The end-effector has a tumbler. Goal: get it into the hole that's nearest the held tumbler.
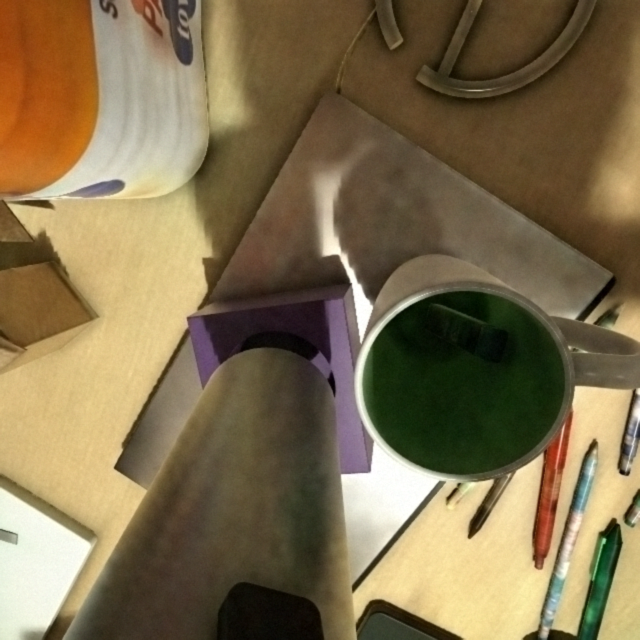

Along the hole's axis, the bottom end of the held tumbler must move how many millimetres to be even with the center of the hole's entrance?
46.5 mm
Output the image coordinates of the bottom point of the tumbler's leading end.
[271, 462]
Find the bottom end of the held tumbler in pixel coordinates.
[269, 407]
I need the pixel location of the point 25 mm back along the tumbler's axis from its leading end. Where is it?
[264, 431]
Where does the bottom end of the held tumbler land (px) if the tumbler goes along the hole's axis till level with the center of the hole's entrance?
[288, 377]
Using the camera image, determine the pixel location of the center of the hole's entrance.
[277, 387]
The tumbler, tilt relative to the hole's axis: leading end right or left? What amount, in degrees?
8.8 deg left
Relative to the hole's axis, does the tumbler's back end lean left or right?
Right
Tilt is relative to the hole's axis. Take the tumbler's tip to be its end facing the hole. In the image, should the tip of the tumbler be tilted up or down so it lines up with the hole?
down
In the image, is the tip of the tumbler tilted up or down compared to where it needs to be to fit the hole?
up
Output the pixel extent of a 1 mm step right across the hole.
1.5
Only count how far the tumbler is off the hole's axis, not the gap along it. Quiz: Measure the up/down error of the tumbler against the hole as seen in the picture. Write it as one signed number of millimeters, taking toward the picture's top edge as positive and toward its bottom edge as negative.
+7.0 mm
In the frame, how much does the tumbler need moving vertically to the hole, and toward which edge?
7.0 mm, toward the bottom edge
